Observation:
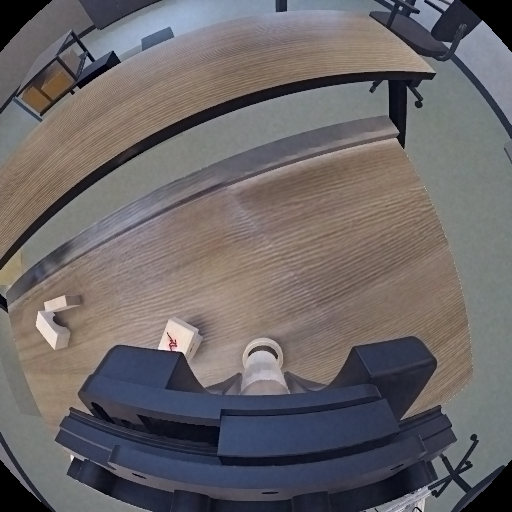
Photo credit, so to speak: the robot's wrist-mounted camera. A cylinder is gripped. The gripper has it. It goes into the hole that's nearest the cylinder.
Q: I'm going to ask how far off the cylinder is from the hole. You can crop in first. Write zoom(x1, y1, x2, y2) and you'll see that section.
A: zoom(180, 320, 310, 450)
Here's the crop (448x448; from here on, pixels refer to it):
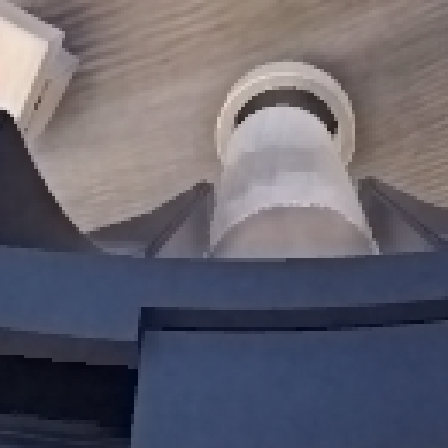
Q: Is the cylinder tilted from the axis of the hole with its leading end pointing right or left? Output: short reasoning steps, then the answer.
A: Leading end at x=281, y=157
50 mm back along its center line: x=285, y=212
If it were straight, that would be at x=273, y=236
The difference has a component of 10.2 px right
At about 4.73 px/mm, that's 10.2 / 4.73 = 2.2 mm
Its tail end leans asin(2.2 / 50) = 3° that way, so its leading end points left
=> left
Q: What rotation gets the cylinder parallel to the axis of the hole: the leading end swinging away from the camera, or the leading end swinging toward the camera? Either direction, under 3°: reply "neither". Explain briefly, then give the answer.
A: If it were straight, the cylinder would be seen about 21° from end-on
It's seen about 14° from end-on
Its tail end leans 21 - 14 = 7° toward the camera, so its leading end points away from the camera
=> toward
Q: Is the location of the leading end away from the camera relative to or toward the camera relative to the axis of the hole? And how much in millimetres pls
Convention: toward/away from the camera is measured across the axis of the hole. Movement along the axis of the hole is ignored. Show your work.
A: Leading end at x=281, y=157, hole at x=284, y=138
Gap along the axis ≈ 21.3 mm
Pushed straight in, it lands at x=284, y=133
Its miss has a component of 5.0 px toward the camera
Scale that way ≈ 3.05 px/mm
Offset = 5.0 / 3.05 = 1.6 mm
=> toward, 1.6 mm
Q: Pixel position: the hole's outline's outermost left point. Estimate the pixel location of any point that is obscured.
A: x=229, y=132
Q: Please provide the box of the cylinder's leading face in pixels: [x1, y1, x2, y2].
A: [226, 105, 336, 207]
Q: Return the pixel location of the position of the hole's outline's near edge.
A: x=290, y=86
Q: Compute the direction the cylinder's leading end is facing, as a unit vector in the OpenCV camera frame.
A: [0.01, 0.24, 0.97]
